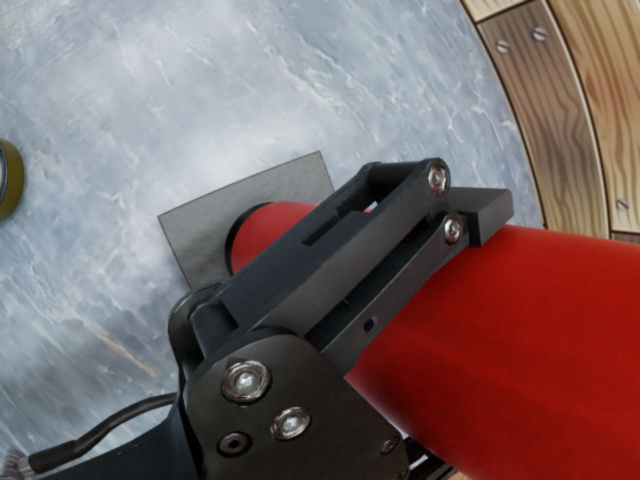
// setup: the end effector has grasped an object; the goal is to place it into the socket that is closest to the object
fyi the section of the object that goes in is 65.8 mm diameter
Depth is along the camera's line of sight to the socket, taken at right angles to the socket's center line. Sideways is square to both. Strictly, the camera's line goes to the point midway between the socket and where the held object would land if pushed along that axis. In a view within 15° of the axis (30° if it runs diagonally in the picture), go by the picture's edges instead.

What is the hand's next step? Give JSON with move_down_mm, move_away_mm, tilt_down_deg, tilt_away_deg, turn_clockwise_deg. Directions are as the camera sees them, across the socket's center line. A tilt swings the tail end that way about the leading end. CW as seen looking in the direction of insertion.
{"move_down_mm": 0.3, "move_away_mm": 0.9, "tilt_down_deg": 0, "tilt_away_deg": -7, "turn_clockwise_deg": 0}
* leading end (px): (281, 255)
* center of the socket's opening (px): (273, 251)
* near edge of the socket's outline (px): (229, 231)
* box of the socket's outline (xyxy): [224, 202, 318, 299]
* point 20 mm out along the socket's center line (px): (282, 256)
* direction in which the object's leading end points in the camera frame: [-0.52, -0.14, 0.84]
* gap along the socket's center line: 20 mm
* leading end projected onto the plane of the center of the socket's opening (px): (272, 250)
